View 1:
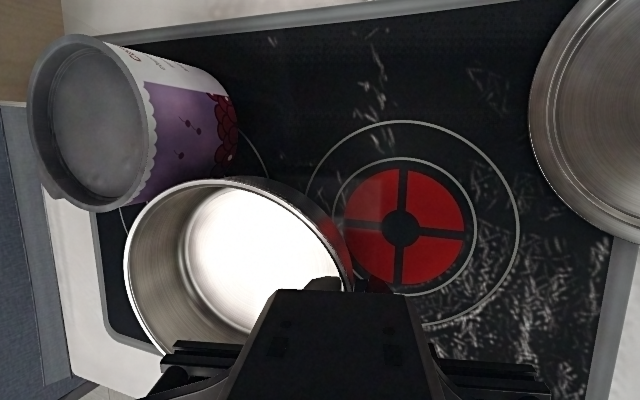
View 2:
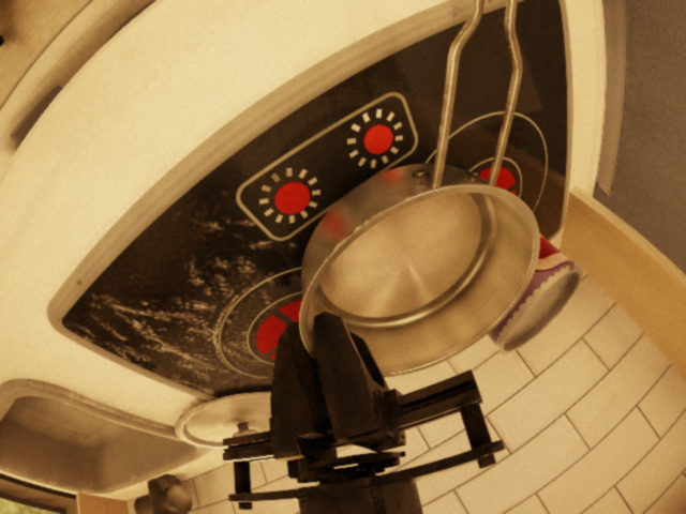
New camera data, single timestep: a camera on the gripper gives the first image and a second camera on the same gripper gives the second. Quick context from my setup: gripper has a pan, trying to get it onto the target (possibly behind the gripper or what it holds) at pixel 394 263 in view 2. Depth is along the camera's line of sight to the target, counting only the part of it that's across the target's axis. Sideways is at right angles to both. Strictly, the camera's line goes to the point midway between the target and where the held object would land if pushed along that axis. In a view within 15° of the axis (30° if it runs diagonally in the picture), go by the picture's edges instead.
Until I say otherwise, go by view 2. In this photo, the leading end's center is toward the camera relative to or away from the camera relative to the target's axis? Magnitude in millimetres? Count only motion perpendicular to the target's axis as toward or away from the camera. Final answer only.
16.1 mm toward
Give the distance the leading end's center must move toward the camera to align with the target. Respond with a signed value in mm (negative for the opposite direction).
-16.1
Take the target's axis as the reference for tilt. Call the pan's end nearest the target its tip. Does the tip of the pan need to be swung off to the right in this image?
No.
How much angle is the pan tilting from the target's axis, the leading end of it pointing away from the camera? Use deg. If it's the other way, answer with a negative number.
7
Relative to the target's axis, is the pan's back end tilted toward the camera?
yes
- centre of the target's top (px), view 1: (279, 226)
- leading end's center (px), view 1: (260, 266)
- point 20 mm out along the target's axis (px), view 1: (258, 237)
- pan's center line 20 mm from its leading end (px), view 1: (241, 288)
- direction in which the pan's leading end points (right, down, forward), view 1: [0.23, -0.29, 0.93]
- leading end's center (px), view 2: (404, 256)
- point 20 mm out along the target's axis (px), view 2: (416, 291)
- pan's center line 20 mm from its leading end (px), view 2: (423, 288)
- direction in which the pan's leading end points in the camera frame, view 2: [-0.23, -0.62, 0.75]
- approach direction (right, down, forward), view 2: [-0.38, -0.61, 0.69]
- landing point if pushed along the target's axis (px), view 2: (390, 239)
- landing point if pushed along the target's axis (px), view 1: (273, 257)
